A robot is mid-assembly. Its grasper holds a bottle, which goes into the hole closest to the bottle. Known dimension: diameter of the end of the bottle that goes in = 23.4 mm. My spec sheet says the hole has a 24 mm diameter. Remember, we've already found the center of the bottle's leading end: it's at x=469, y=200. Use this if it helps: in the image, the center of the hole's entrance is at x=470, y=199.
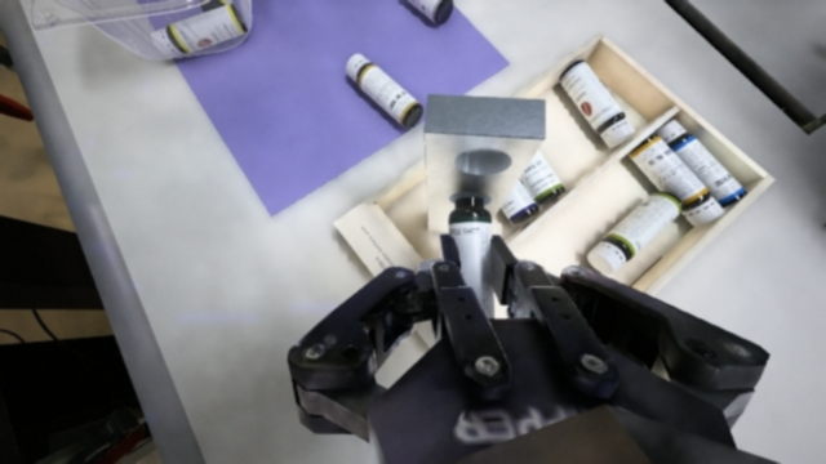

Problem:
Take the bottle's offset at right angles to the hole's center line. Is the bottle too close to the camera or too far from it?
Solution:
Too close

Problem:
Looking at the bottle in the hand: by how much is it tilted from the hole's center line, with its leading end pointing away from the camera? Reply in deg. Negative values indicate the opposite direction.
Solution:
-9.4

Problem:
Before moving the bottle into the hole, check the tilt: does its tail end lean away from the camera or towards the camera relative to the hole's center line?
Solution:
away

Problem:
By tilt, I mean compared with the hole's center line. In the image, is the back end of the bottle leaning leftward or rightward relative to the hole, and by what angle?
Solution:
Rightward, 4.8°
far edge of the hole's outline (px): x=469, y=206
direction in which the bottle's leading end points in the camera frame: [-0.01, -0.99, 0.10]
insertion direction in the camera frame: [0.10, -0.96, 0.24]
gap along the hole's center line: 1.7 mm
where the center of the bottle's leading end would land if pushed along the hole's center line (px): x=469, y=197
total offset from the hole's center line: 3.4 mm
